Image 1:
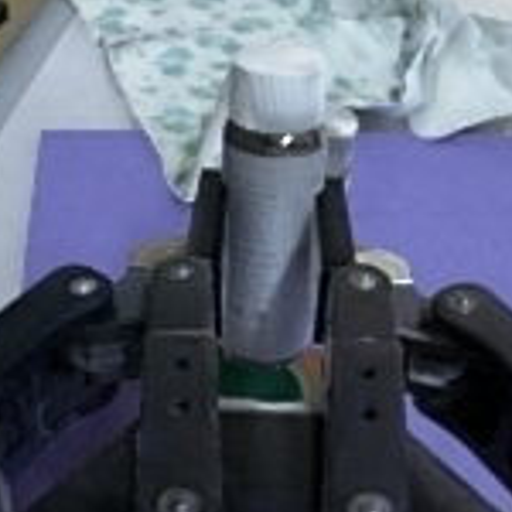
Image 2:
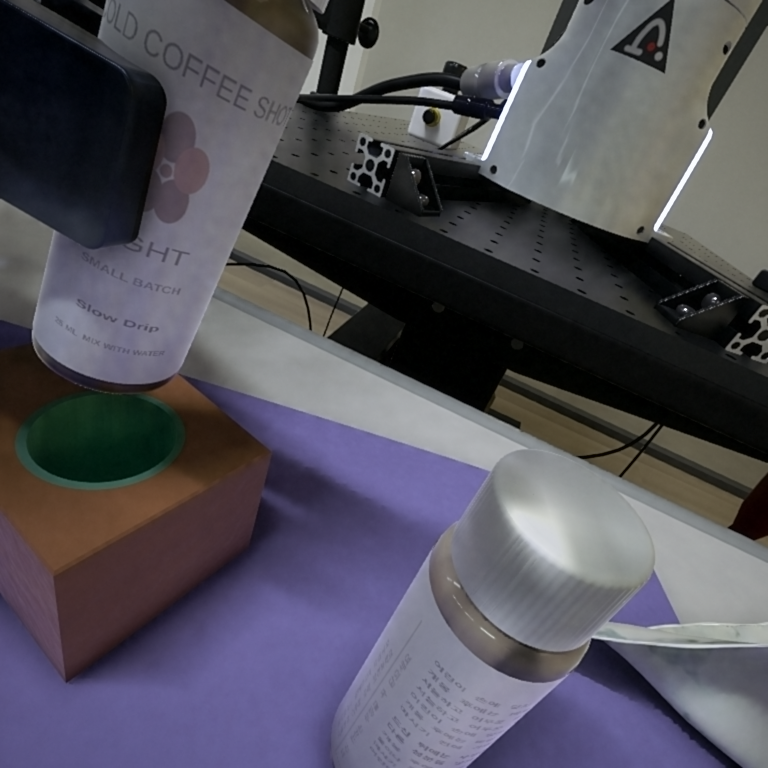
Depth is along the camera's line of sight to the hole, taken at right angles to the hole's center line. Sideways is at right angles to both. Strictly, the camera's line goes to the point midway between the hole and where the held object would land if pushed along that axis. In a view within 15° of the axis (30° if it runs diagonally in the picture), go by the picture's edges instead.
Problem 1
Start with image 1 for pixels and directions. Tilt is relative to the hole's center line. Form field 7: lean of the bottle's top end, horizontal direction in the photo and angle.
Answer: Left, 6°

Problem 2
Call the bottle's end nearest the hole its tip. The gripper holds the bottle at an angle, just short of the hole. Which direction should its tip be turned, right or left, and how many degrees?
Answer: Left, 6 degrees

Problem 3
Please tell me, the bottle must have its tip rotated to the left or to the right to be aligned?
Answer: To the left.

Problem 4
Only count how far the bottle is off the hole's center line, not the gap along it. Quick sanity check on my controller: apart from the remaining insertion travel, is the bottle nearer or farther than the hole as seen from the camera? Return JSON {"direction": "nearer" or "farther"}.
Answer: {"direction": "farther"}

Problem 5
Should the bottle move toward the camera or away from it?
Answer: toward

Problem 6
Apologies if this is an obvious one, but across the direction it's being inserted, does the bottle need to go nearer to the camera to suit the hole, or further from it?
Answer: nearer

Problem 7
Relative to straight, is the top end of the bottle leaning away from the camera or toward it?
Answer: It leans 12 degrees away from the camera.

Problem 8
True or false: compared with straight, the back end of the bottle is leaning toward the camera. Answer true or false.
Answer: false
